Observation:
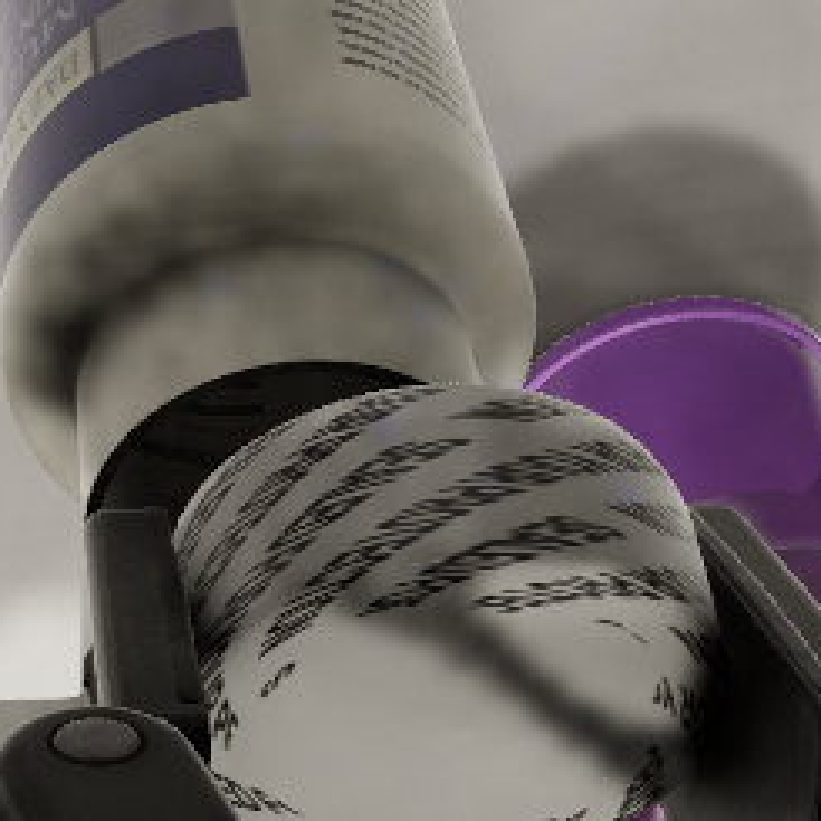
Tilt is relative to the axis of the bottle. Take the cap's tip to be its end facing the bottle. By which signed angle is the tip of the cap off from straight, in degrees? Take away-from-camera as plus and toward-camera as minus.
-6°

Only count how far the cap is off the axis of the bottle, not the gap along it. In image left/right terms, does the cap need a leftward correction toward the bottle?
Yes

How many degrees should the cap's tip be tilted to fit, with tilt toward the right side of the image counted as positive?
-2°

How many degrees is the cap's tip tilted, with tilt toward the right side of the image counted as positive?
2°

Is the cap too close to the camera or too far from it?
Too close

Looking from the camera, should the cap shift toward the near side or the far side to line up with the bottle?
Far side

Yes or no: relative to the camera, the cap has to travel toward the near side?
No
